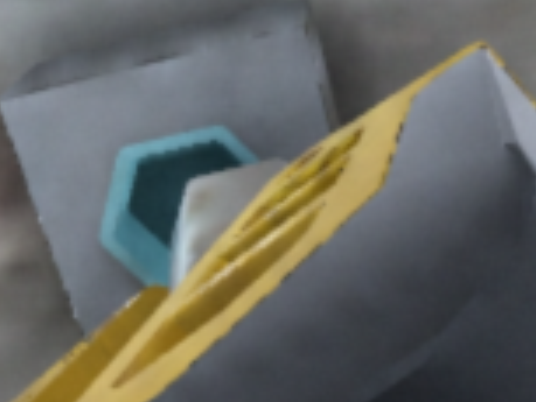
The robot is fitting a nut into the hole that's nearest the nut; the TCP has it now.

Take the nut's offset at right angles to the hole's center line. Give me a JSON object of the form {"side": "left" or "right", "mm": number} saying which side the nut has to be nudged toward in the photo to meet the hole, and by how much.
{"side": "left", "mm": 6.7}

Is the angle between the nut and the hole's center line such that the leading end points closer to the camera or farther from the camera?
Closer

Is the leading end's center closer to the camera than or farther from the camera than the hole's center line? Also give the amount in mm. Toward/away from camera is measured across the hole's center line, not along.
3.5 mm closer

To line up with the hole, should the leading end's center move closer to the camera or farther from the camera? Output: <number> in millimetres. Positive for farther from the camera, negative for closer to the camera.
3.5

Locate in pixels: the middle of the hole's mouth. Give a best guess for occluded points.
(195, 221)

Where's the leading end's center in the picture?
(255, 227)

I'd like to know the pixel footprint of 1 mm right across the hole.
8.5

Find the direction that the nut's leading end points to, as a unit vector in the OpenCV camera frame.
[-0.10, -0.58, 0.81]

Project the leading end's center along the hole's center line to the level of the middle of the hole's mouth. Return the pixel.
(258, 208)
